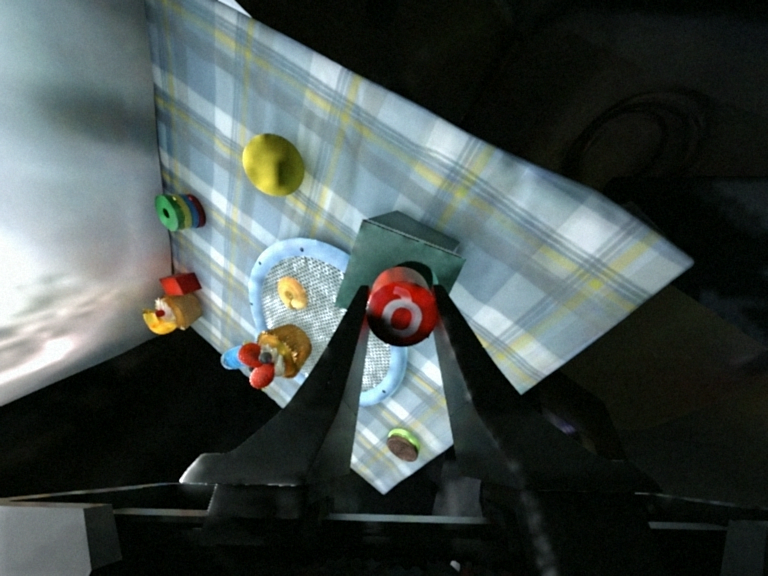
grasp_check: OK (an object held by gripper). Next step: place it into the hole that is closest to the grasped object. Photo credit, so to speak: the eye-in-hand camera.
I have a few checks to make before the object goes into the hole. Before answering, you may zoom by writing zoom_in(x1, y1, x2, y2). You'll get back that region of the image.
zoom_in(320, 220, 460, 360)
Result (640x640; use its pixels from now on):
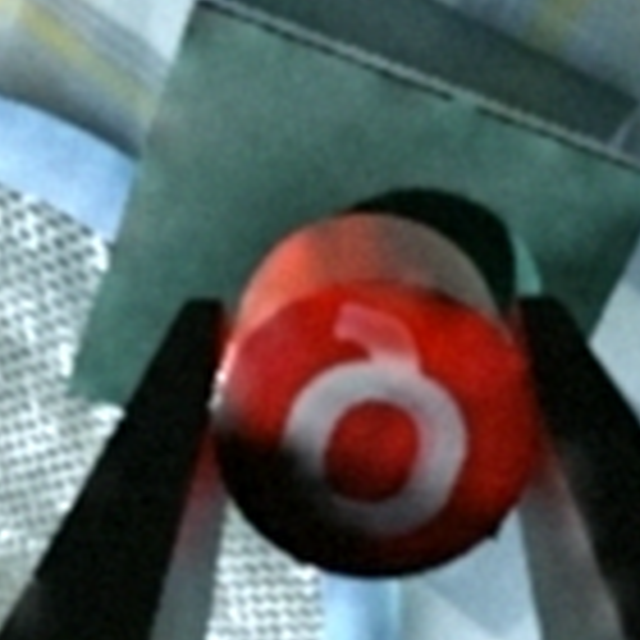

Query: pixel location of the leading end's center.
(366, 338)

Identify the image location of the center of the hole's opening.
(414, 311)

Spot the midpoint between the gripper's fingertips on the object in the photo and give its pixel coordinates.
(352, 324)

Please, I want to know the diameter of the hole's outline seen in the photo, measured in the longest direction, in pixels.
251 px

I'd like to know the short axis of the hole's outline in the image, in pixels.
237 px

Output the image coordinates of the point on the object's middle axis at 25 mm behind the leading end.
(373, 423)

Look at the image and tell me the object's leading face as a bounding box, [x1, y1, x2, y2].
[238, 213, 494, 455]

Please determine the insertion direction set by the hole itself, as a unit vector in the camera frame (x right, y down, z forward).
[0.02, -0.29, 0.96]

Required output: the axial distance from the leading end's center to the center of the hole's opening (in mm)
16.5 mm

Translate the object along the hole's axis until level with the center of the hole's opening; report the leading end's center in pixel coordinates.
(360, 298)

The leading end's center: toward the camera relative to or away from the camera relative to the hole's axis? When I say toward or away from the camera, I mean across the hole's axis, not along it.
Toward

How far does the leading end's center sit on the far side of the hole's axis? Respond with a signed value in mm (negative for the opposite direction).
-3.3

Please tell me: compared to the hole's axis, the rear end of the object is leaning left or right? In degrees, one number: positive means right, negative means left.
-1

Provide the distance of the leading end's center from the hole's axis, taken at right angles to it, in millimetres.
7.3 mm
